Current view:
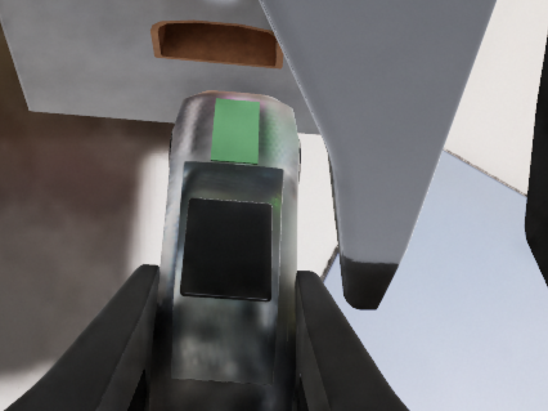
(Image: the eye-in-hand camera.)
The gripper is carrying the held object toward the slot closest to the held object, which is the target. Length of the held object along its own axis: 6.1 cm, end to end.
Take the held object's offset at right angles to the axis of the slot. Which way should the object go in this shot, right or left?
It should go left.
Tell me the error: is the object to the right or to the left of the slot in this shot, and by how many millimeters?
To the right, 4.8 millimeters
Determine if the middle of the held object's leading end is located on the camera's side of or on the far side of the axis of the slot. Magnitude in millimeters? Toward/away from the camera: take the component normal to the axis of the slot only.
0.3 mm to the camera's side
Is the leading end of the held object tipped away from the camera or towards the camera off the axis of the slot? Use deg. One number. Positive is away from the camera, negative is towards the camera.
1
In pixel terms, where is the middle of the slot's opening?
x=218, y=43
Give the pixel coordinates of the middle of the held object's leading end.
x=238, y=97
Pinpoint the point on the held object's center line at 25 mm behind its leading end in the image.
x=231, y=216
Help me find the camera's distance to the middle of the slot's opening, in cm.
13.8 cm
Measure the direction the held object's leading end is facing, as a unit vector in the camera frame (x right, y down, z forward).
[0.05, -0.77, 0.64]
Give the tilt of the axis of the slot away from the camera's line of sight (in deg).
52
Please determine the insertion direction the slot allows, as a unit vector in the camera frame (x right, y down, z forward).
[0.05, -0.78, 0.62]
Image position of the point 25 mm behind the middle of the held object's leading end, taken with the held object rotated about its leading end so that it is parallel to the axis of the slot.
x=231, y=217
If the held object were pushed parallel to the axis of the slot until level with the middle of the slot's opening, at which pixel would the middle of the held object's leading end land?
x=241, y=44
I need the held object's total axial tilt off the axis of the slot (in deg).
1
